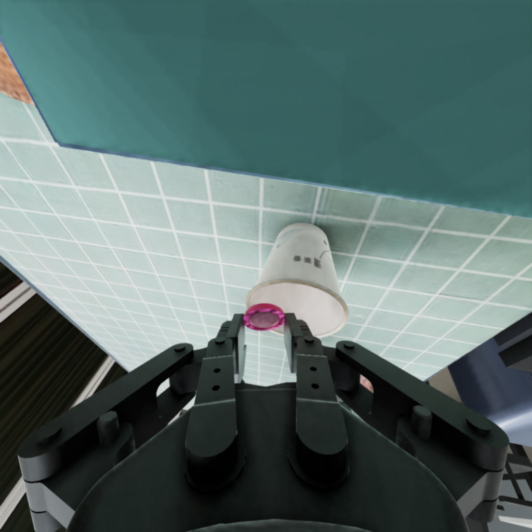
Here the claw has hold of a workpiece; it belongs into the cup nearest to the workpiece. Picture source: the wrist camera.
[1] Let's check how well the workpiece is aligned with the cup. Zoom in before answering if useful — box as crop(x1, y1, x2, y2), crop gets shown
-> crop(90, 180, 370, 460)
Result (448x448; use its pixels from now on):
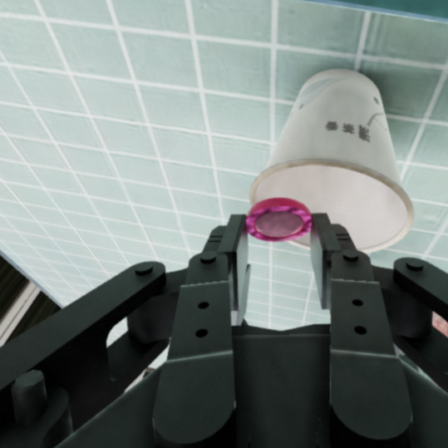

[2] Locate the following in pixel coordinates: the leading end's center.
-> (278,213)

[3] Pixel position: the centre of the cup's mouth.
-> (328,214)

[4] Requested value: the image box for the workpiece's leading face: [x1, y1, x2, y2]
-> [247, 194, 310, 230]

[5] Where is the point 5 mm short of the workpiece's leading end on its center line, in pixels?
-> (279,223)

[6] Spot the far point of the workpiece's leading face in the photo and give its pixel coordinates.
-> (277,230)

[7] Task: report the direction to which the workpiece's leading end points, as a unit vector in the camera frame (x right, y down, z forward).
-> [-0.02, -0.70, 0.71]

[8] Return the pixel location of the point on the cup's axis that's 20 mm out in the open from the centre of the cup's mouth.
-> (324,254)

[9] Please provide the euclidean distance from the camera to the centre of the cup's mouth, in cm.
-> 16.3 cm

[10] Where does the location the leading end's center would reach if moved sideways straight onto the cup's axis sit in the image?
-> (327,224)

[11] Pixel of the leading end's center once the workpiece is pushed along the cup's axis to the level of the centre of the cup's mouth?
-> (281,203)

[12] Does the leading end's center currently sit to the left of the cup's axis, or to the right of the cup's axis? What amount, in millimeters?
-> Left, 21.9 mm

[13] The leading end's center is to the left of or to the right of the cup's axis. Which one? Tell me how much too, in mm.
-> Left, 21.9 mm

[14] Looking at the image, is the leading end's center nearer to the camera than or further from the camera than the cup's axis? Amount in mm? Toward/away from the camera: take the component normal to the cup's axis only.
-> Nearer, 1.9 mm

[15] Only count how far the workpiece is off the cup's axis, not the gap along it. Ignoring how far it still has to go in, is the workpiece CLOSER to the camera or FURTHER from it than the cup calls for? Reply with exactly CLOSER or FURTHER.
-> CLOSER

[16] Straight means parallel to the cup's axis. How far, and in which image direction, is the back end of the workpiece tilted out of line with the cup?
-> 11° to the right
